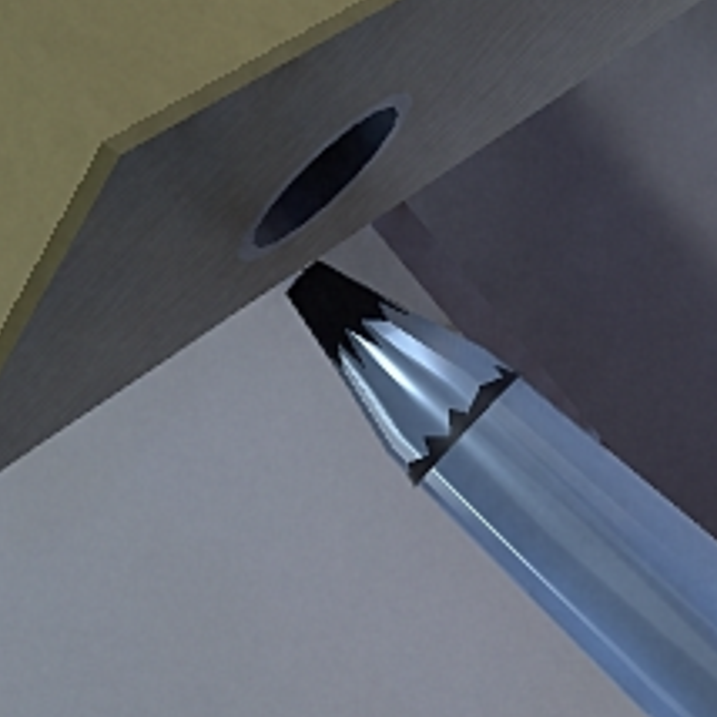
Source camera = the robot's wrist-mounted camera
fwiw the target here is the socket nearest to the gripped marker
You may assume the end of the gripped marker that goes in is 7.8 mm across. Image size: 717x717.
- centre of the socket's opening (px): x=326, y=177
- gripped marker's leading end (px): x=302, y=276
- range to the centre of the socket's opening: 11.0 cm
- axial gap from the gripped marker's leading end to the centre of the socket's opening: 3.0 mm
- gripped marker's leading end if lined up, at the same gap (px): x=370, y=222
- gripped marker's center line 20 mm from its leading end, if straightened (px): x=608, y=582
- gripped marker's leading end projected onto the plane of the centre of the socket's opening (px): x=256, y=231
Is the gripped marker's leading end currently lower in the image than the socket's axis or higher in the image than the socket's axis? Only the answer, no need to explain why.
lower
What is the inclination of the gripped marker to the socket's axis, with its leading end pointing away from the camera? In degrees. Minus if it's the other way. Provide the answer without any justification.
-4
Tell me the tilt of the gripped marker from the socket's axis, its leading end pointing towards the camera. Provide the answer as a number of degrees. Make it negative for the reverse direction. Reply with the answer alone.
4
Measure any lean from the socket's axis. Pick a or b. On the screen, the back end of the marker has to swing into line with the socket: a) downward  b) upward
a
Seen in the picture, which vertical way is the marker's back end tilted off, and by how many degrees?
Up, 2°
